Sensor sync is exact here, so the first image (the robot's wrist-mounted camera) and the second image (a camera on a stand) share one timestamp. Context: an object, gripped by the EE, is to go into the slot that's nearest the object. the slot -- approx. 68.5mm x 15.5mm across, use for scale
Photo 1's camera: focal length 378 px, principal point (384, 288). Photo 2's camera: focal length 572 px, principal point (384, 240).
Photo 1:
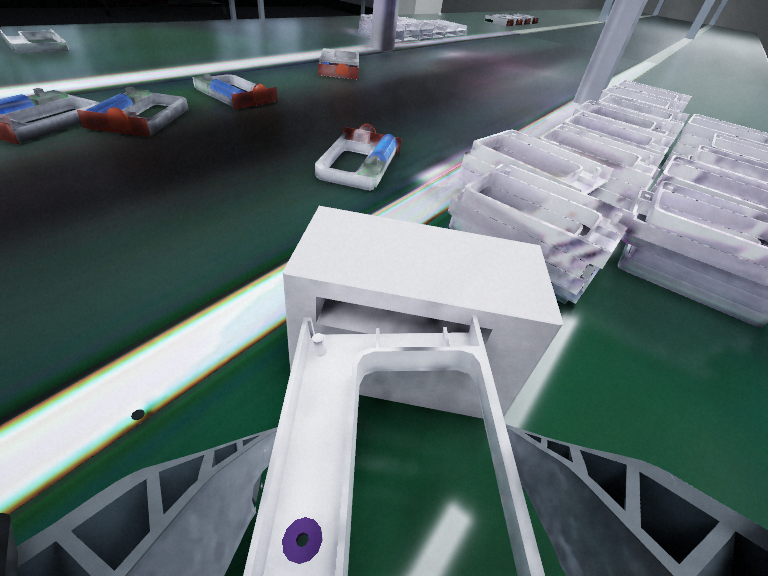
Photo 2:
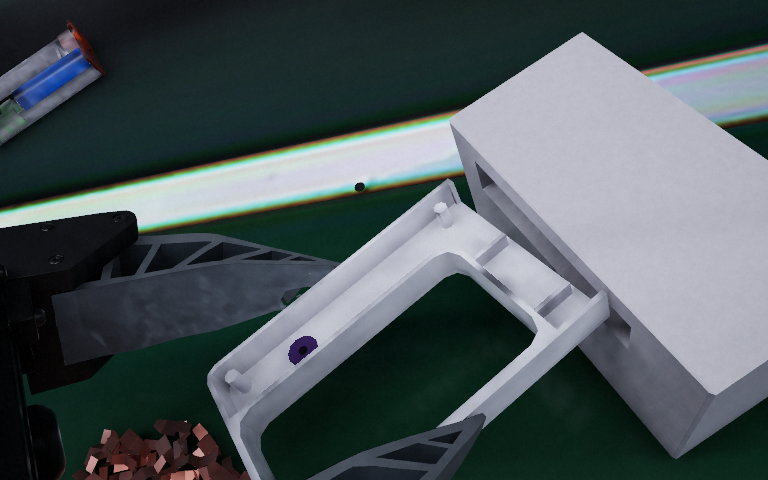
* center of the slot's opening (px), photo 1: (400, 326)
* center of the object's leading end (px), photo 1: (389, 326)
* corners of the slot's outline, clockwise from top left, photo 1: (315, 296), (492, 329), (480, 354), (315, 323)
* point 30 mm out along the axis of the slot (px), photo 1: (391, 391)
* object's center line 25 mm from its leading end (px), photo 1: (390, 381)
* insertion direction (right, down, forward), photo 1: [0.14, -0.65, 0.75]
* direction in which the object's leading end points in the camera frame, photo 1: [0.00, -0.65, 0.76]
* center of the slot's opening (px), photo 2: (545, 247)
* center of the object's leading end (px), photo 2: (520, 239)
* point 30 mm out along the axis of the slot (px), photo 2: (458, 304)
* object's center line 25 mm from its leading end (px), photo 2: (454, 294)
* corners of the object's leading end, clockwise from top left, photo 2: (447, 178), (607, 293), (610, 315), (456, 200)
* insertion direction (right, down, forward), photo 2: [0.84, -0.55, 0.03]
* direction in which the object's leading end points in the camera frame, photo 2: [0.77, -0.62, 0.13]
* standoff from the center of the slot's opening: 5 mm
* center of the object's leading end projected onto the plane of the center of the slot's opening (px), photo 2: (534, 230)
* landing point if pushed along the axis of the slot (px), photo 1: (391, 317)
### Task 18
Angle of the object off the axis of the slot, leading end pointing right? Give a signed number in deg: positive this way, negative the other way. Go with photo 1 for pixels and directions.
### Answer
-8
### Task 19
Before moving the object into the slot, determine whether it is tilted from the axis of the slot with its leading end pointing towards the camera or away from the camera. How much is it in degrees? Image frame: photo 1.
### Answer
1 degree away
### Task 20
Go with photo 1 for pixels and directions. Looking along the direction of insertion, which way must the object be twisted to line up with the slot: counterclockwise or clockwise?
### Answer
clockwise
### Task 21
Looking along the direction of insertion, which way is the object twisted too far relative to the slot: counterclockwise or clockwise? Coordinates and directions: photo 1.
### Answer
counterclockwise
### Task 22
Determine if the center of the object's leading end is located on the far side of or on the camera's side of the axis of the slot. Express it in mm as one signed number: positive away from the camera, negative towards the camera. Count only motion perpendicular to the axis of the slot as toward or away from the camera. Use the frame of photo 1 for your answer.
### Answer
-4
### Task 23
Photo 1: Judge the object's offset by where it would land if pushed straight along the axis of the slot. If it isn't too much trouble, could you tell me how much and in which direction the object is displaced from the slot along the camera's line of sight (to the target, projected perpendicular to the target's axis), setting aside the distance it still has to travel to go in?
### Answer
4 mm toward the camera
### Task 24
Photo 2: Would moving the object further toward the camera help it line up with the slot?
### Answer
No
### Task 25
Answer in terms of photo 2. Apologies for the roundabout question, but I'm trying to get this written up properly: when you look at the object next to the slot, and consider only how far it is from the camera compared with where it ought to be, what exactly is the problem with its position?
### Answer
It's too close to the camera
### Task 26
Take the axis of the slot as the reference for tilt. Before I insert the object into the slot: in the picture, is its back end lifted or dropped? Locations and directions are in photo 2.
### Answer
Dropped
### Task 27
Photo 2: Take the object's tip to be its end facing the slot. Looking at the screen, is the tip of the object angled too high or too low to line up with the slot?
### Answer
Too high
